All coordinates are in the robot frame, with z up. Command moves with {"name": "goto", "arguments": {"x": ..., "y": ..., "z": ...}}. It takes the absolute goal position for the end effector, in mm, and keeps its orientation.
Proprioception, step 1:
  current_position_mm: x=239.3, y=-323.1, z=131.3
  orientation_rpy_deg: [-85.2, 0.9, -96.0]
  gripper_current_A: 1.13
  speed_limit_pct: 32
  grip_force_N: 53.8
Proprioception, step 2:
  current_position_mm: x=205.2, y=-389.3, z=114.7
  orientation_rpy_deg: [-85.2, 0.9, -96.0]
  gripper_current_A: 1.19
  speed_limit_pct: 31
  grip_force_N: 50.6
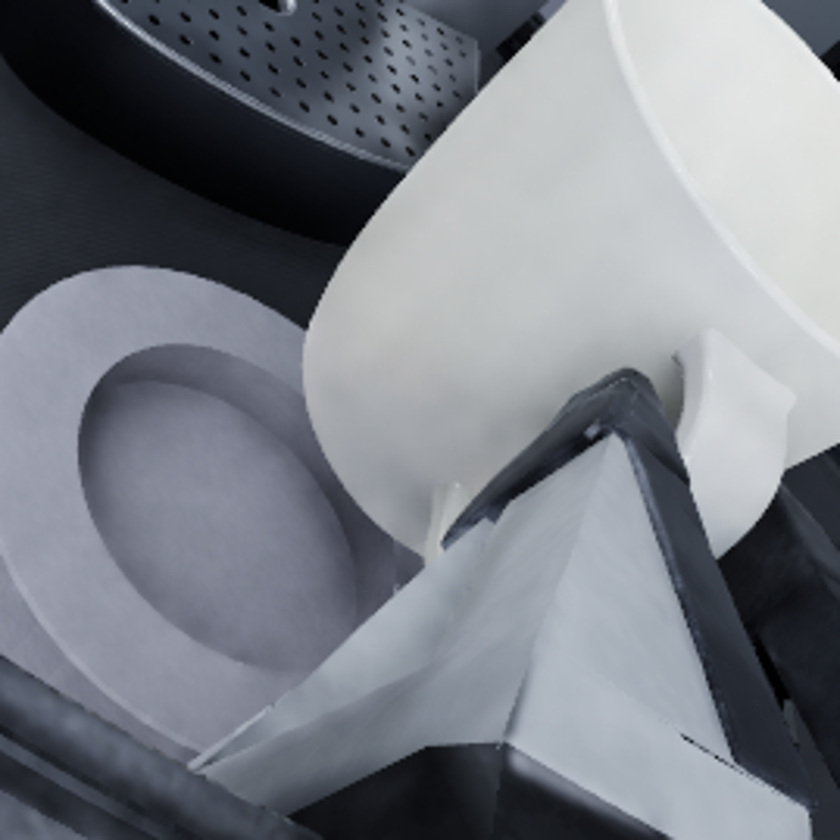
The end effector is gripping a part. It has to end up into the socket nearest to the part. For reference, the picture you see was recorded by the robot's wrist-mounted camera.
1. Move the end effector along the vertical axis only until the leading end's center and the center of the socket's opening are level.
{"name": "goto", "arguments": {"x": 205.2, "y": -389.3, "z": 81.6}}

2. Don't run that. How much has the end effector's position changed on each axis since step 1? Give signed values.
x=-34.1, y=-66.2, z=-16.6

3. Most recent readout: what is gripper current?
1.19 A
